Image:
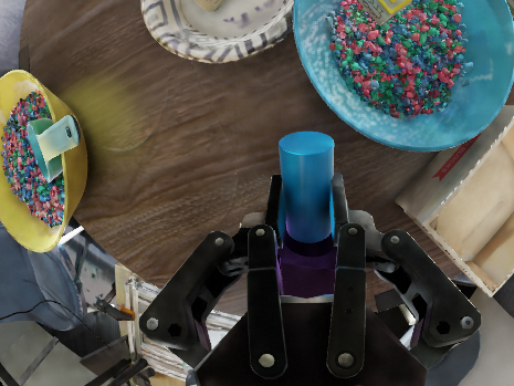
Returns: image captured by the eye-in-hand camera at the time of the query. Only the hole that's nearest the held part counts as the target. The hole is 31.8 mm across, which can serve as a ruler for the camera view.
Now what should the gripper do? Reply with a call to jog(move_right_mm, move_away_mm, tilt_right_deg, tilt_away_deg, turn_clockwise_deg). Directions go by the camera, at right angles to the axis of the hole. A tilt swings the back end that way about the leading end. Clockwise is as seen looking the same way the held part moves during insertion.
jog(0.8, -6.6, 9, 5, 0)
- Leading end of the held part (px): (309, 227)
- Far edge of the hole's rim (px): (311, 224)
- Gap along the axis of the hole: 5 mm
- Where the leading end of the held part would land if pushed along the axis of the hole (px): (308, 233)
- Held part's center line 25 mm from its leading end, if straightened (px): (315, 194)
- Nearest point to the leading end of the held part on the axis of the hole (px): (310, 234)
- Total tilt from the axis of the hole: 10 degrees
